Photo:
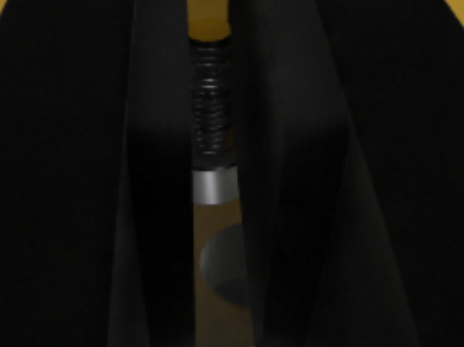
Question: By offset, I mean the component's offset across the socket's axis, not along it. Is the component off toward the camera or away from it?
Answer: away

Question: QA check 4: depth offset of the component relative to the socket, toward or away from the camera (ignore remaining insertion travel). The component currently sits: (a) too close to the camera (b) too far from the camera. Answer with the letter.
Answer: b

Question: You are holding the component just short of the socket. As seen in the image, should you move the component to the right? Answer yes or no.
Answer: Yes

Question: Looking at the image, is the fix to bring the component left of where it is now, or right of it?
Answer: The fix is to bring it right.
